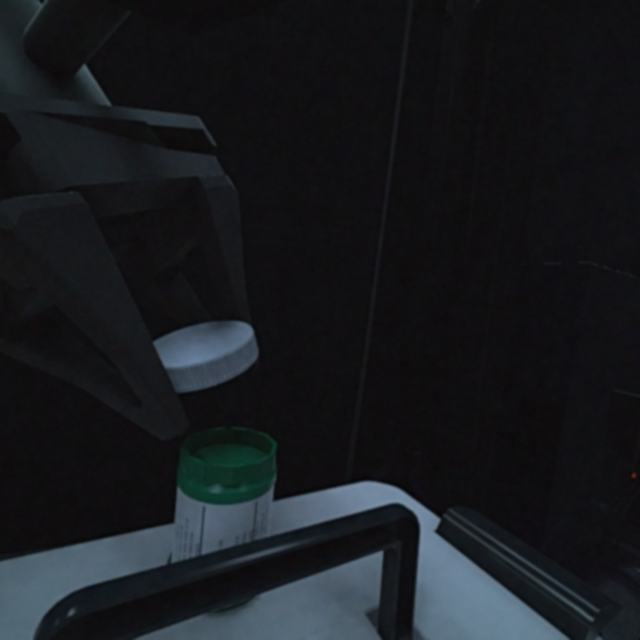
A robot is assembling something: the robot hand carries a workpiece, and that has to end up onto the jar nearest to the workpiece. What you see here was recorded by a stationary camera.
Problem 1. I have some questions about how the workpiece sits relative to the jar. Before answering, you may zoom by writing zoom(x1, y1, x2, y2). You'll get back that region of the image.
zoom(50, 300, 320, 570)
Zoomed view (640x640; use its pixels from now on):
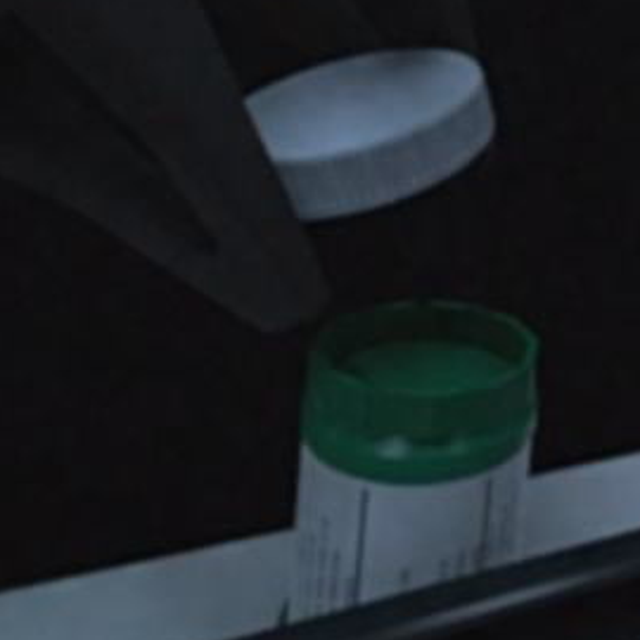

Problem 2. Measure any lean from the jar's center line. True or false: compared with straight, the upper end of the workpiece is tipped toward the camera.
True

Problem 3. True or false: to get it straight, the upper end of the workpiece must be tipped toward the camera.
False

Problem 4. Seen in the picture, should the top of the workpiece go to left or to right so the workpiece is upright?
right

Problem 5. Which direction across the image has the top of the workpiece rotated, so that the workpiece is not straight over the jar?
Left

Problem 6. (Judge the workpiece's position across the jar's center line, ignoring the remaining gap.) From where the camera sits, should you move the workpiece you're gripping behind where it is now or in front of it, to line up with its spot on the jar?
In front

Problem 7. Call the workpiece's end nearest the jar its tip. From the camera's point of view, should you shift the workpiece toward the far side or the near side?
The near side

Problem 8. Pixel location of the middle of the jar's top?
(427,342)

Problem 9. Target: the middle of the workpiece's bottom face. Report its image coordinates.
(365,148)

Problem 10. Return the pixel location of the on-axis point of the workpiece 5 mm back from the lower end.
(358,120)

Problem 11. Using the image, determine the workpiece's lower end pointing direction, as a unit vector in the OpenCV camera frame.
[0.13, 0.93, 0.34]

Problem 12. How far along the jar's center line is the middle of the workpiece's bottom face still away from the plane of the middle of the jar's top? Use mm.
29.7 mm

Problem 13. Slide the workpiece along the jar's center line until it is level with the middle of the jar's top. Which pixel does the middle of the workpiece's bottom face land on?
(350,329)

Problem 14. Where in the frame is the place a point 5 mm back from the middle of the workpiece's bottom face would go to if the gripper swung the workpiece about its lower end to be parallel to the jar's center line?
(368,118)
